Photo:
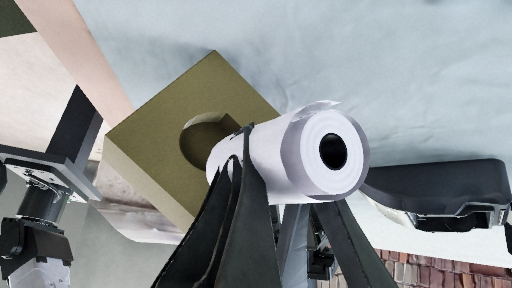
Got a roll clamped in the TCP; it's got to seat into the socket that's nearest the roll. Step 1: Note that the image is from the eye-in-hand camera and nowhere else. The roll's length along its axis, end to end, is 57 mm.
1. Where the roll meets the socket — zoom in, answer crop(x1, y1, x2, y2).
crop(110, 20, 360, 270)
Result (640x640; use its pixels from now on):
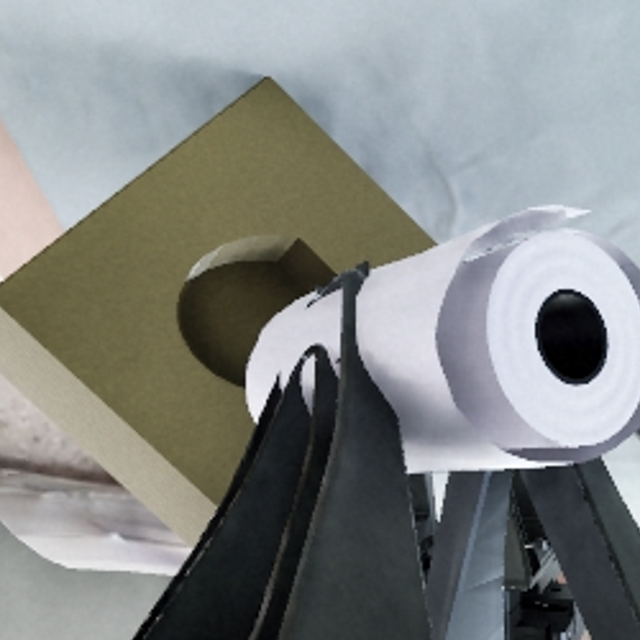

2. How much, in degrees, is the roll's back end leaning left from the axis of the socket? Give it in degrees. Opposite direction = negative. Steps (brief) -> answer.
Leading end at (344, 381)
50 mm back along its center line: (526, 342)
If it were straight, that would be at (501, 281)
The difference has a component of 24.8 px right
At about 6.48 px/mm, that's 24.8 / 6.48 = 3.8 mm
Its back end leans asin(3.8 / 50) = 4° that way, so its leading end points left
So: -4

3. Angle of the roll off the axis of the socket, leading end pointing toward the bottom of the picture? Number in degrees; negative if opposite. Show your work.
Leading end at (344, 381)
50 mm back along its center line: (526, 342)
If it were straight, that would be at (501, 281)
The difference has a component of 54.4 px toward the bottom of the picture
At about 7.16 px/mm, that's 54.4 / 7.16 = 7.6 mm
Its back end leans asin(7.6 / 50) = 9° that way, so its leading end points toward the top of the picture
So: -9

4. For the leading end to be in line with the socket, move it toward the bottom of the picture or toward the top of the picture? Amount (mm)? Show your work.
Leading end at (344, 381), socket at (271, 314)
Gap along the axis ≈ 26.6 mm
Pushed straight in, it lands at (292, 414)
Its miss has a component of 97.0 px toward the bottom of the picture
Scale that way ≈ 4.49 px/mm
Offset = 97.0 / 4.49 = 21.6 mm
So: 21.6 mm up

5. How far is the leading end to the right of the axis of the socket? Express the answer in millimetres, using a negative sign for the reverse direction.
5.5

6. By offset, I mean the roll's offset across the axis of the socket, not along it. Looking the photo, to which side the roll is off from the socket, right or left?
Right
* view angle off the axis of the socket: 28°
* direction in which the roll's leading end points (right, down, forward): [-0.50, 0.17, 0.85]
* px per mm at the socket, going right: 4.5
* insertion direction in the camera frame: [-0.44, 0.33, 0.84]
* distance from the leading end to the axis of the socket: 22.3 mm
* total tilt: 10°
